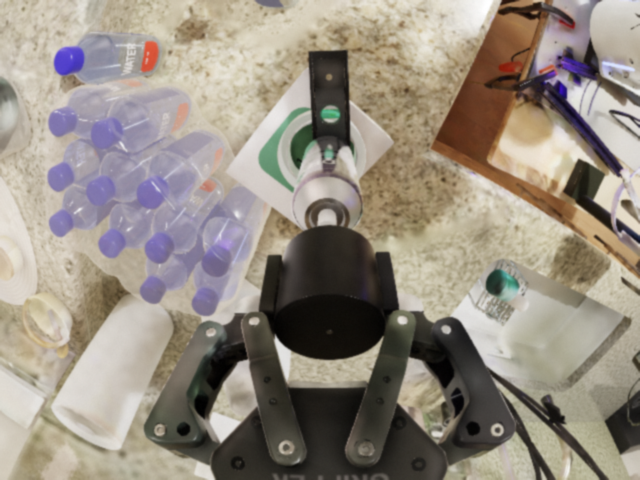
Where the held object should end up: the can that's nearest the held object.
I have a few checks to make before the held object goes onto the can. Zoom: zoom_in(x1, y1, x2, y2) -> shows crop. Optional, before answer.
zoom_in(240, 170, 390, 320)
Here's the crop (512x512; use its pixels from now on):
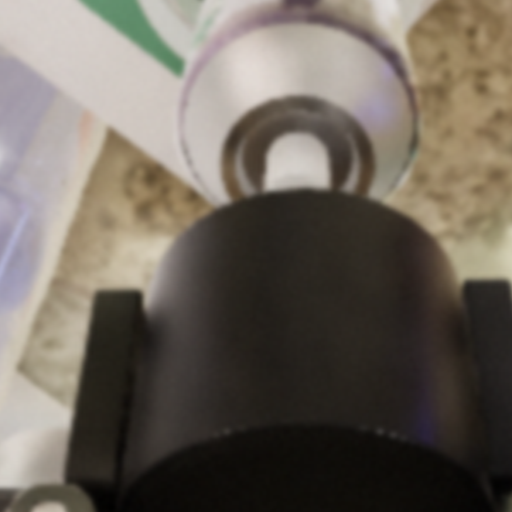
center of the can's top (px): [296, 201]
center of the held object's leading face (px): [305, 315]
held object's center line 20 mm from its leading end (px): [305, 405]
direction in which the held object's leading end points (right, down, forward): [0.02, -0.62, 0.79]
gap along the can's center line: 28.1 mm
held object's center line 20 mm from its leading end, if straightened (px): [304, 390]
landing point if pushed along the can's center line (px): [305, 230]

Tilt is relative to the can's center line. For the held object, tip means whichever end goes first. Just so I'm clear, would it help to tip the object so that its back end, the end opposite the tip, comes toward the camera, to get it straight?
Yes

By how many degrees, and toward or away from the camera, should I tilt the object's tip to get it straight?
8 degrees, away from the camera.

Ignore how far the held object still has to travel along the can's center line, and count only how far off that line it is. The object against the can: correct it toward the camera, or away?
toward the camera

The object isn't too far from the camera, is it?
Yes, it is.
